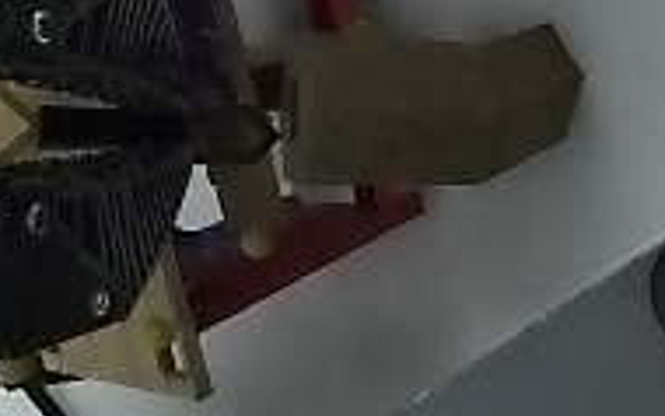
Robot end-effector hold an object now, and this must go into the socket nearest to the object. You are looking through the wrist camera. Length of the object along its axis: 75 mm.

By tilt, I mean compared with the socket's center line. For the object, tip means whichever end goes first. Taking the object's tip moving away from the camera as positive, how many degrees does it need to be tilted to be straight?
-9°

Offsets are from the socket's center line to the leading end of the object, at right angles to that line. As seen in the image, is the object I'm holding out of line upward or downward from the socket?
downward

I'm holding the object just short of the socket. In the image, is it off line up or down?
down
